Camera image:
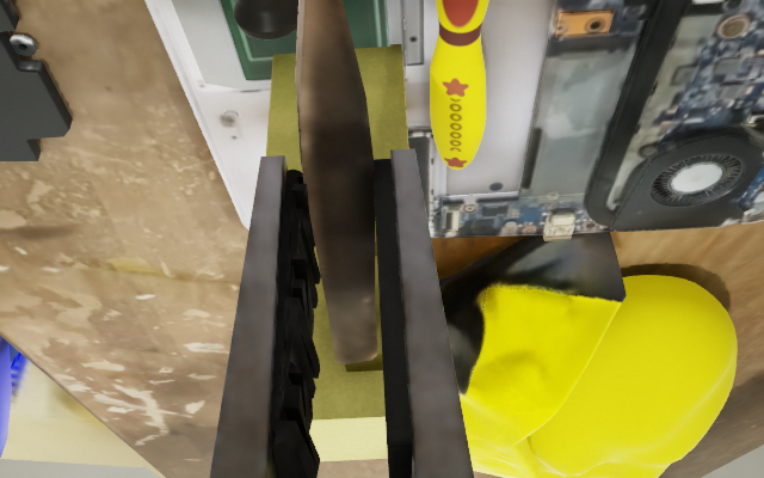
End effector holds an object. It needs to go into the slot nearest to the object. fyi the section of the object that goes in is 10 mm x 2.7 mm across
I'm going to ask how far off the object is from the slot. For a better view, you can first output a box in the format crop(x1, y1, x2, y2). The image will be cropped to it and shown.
crop(310, 270, 430, 390)
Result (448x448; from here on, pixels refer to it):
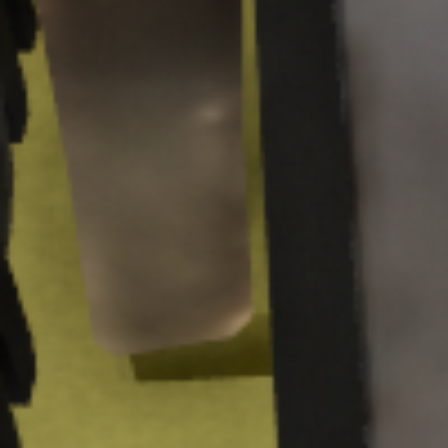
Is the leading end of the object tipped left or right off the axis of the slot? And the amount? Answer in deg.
Left, 4 degrees
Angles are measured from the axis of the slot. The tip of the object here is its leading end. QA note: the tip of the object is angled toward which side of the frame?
Left
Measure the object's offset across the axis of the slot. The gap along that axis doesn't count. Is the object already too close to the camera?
No
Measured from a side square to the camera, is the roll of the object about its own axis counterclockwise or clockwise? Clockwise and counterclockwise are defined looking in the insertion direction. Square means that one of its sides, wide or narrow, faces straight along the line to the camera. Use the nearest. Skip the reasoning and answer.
Counterclockwise
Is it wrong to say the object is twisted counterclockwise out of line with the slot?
No
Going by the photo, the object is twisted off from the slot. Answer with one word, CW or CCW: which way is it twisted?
CCW
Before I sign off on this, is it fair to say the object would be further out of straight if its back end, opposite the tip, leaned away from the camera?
Yes
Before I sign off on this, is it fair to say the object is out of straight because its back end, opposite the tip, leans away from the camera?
Yes
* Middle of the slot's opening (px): (209, 346)
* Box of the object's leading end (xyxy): [97, 303, 247, 359]
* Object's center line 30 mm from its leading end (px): (146, 60)
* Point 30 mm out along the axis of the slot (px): (164, 140)
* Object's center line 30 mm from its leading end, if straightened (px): (120, 120)
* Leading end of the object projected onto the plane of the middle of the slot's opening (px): (174, 340)
